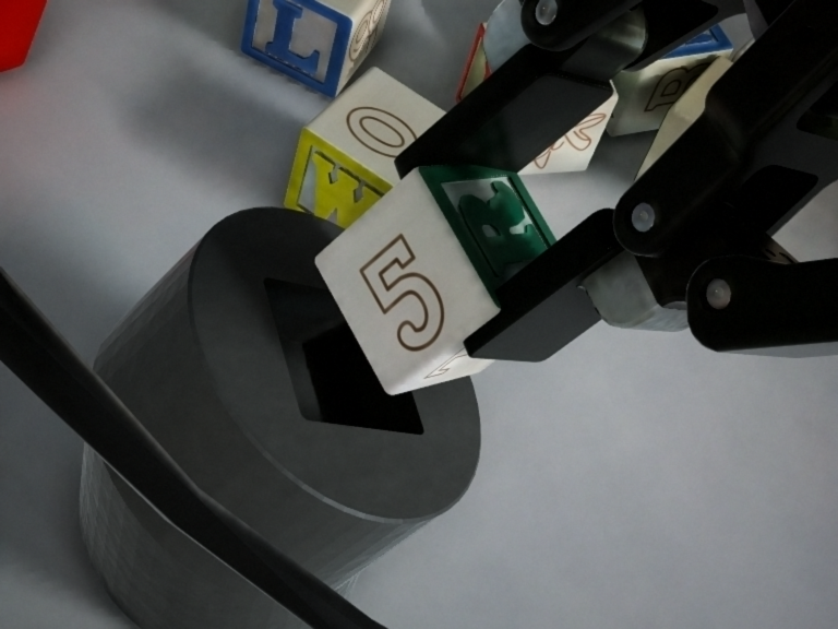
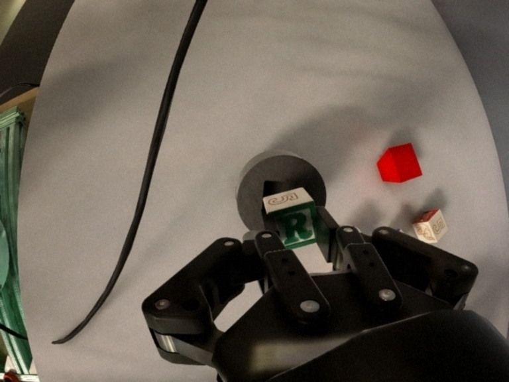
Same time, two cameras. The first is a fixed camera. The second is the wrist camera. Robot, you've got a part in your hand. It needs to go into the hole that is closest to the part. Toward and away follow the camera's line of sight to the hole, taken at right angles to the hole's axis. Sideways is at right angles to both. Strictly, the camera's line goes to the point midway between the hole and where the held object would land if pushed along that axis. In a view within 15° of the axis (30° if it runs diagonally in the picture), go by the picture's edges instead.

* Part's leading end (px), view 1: (397, 317)
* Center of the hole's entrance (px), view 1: (344, 356)
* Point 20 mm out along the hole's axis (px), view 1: (409, 302)
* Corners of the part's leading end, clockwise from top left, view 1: (309, 258), (407, 243), (480, 373), (386, 399)
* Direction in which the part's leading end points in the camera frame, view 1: [-0.64, 0.51, 0.57]
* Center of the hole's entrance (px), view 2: (282, 201)
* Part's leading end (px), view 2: (287, 210)
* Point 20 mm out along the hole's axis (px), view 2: (287, 209)
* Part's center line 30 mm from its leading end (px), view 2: (294, 227)
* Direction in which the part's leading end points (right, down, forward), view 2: [-0.04, -0.28, 0.96]
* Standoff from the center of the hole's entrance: 13 mm
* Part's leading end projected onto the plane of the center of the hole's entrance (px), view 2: (284, 204)
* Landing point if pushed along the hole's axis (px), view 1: (355, 353)
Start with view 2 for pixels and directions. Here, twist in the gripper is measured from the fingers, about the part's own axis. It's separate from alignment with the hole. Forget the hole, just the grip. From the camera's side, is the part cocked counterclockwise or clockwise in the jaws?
counterclockwise
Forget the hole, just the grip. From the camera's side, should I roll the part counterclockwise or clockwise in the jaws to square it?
clockwise
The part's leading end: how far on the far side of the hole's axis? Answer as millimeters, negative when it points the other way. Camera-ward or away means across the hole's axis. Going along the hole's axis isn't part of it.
3
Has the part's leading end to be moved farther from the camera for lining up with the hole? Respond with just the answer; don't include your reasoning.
No
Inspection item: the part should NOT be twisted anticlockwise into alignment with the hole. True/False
True
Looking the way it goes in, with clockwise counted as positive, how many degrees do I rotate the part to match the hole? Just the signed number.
+18.0
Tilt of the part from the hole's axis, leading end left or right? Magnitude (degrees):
Right, 1.2°
